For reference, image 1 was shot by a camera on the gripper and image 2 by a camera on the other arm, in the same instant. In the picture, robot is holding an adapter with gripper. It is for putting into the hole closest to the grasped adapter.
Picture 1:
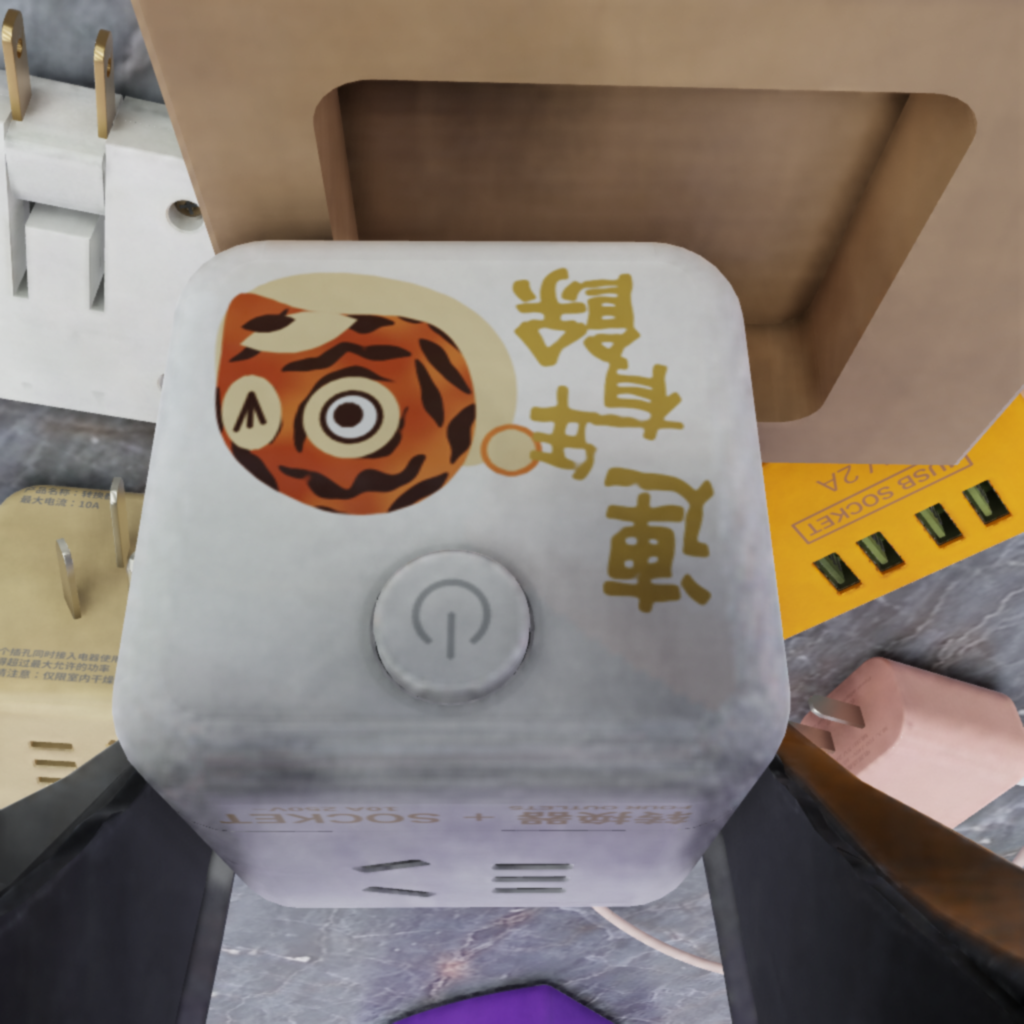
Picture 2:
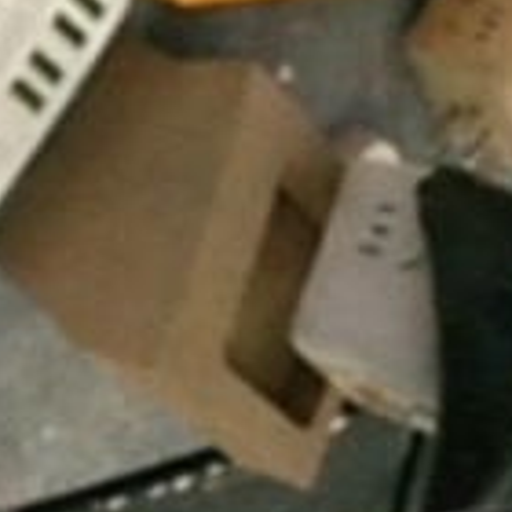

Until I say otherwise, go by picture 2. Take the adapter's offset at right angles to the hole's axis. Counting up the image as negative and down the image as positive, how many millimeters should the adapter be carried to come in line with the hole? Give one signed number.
+7.9 mm

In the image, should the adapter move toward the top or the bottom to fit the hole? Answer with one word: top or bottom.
bottom

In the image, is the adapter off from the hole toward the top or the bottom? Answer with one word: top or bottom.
top

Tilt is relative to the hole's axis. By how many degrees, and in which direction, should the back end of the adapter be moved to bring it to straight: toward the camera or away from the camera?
2°, away from the camera

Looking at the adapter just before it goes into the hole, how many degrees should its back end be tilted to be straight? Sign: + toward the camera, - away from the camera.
-2°

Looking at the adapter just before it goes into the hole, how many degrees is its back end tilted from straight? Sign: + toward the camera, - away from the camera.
+2°

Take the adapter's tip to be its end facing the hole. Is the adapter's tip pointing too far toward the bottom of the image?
No

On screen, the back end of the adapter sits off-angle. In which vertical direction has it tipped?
Down

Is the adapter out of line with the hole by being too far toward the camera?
No

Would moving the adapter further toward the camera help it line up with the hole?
Yes
